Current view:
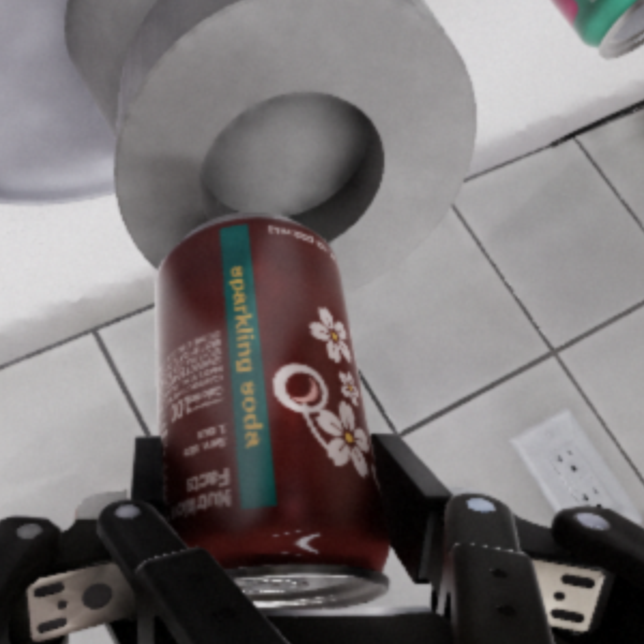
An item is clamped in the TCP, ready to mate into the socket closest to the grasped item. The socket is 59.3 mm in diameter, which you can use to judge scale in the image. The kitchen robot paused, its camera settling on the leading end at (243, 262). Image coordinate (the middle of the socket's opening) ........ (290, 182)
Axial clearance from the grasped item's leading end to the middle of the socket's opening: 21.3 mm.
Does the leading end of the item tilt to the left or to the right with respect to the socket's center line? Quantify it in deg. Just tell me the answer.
3 degrees right
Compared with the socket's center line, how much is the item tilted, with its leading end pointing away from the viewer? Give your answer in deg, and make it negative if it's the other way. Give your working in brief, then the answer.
If it were straight, the item would be seen about 40° from end-on
It's seen about 51° from end-on
Its back end leans 51 - 40 = 11° away from the viewer, so its leading end points toward the viewer
Answer: -11
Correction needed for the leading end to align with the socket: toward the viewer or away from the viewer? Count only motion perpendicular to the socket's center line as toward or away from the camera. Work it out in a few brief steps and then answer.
Leading end at (243, 262), socket at (290, 182)
Gap along the axis ≈ 21.3 mm
Pushed straight in, it lands at (238, 221)
Its miss has a component of 25.3 px away from the viewer
Scale that way ≈ 2.52 px/mm
Offset = 25.3 / 2.52 = 10.0 mm
Answer: toward
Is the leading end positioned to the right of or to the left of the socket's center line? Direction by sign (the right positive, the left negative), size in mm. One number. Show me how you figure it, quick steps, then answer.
Leading end at (243, 262), socket at (290, 182)
Gap along the axis ≈ 21.3 mm
Pushed straight in, it lands at (238, 221)
Its miss has a component of 58.2 px to the left
Scale that way ≈ 3.06 px/mm
Offset = 58.2 / 3.06 = 19.0 mm
Answer: -19.0
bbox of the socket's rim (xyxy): [199, 91, 384, 255]
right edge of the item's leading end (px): (318, 248)
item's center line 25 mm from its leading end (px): (249, 327)
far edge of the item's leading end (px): (255, 303)
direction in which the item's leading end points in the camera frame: [-0.02, -0.89, 0.46]
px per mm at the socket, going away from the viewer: 2.6
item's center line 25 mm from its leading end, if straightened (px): (251, 317)
